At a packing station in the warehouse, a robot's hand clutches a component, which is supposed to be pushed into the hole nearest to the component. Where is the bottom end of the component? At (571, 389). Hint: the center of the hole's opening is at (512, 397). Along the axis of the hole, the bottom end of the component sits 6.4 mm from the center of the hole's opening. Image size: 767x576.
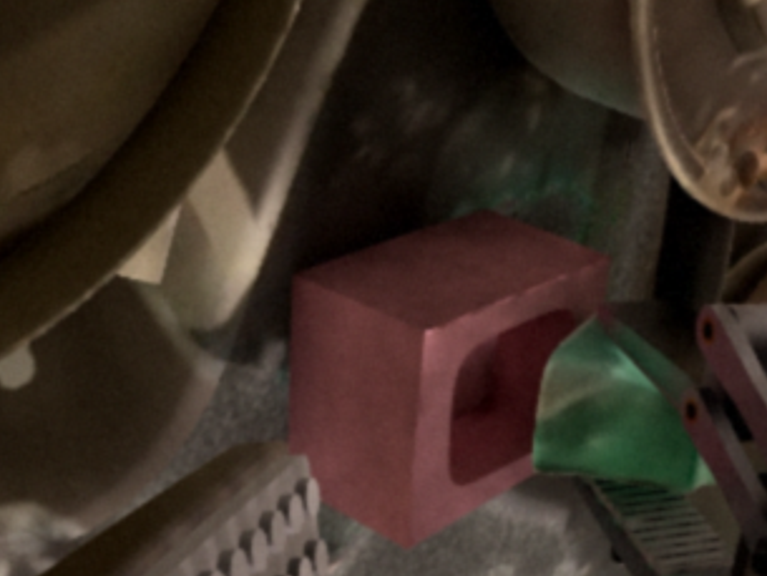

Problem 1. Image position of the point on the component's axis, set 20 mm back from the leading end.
(639, 411)
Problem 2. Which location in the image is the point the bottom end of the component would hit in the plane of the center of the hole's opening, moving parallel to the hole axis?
(553, 381)
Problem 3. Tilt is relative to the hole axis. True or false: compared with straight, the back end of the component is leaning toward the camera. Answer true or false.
false
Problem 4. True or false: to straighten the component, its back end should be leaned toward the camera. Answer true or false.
true
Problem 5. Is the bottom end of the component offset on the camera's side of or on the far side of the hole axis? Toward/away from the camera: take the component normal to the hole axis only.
Far side
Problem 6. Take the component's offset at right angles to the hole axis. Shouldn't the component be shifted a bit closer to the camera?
Yes
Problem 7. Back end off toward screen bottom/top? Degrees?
Toward screen top, 7°
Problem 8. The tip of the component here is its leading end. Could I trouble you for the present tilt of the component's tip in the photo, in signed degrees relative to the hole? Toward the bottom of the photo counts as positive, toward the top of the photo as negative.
+7°
